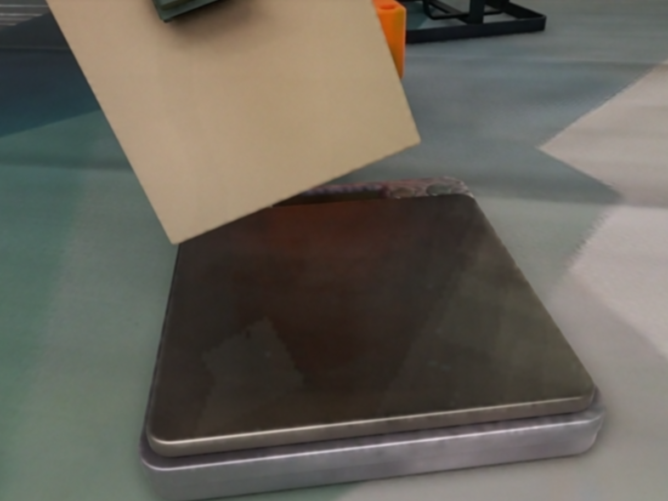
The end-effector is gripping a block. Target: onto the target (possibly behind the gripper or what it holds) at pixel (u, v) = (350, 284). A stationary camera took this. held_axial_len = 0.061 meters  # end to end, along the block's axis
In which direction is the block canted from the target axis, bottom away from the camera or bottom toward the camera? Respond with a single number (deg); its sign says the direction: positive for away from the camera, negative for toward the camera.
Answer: -14

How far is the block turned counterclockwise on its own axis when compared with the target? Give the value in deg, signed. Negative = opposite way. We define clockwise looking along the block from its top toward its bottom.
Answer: 2

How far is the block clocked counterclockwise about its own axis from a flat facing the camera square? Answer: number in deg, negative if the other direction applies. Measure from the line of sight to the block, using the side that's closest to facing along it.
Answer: -3

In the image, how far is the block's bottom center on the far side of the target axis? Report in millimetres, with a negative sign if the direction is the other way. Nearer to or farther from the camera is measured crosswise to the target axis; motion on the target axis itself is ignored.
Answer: 10.5

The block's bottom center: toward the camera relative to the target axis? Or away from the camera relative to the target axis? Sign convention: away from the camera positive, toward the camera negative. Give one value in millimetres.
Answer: 10.5

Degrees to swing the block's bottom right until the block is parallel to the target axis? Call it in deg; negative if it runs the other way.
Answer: -19

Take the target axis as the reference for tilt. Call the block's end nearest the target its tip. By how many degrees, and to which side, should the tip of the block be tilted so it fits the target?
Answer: 19° to the left

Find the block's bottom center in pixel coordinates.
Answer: (294, 171)

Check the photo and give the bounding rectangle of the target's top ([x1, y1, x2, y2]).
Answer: [138, 189, 607, 448]

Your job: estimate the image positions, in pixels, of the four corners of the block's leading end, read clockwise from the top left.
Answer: (204, 190), (381, 117), (423, 143), (172, 246)

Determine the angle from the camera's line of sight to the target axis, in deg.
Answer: 54 degrees

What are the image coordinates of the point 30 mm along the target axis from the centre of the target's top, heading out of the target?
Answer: (347, 188)

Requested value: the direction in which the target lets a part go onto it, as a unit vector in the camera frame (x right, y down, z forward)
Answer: [0.03, 0.83, 0.55]

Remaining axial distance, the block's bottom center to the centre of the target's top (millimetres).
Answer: 30.6 mm

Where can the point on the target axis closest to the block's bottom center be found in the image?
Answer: (347, 186)

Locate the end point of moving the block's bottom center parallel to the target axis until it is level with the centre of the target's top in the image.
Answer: (301, 266)

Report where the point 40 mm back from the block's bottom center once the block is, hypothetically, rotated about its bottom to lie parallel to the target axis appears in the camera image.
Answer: (281, 12)

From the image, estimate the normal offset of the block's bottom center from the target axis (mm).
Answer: 17.2 mm
